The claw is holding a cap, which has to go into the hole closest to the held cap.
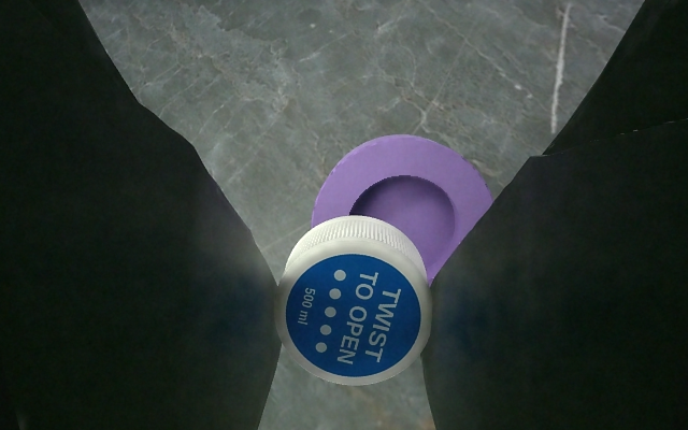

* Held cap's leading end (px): (355, 283)
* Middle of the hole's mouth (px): (403, 232)
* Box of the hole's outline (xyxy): [346, 175, 461, 285]
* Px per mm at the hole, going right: 3.5
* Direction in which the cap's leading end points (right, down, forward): [0.05, -0.25, 0.97]
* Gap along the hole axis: 34.5 mm
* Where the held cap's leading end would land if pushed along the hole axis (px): (358, 239)
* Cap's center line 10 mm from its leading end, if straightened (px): (353, 302)
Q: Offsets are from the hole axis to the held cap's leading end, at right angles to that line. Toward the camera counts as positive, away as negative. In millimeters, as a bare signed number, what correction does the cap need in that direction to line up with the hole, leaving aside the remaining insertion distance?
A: 1.0
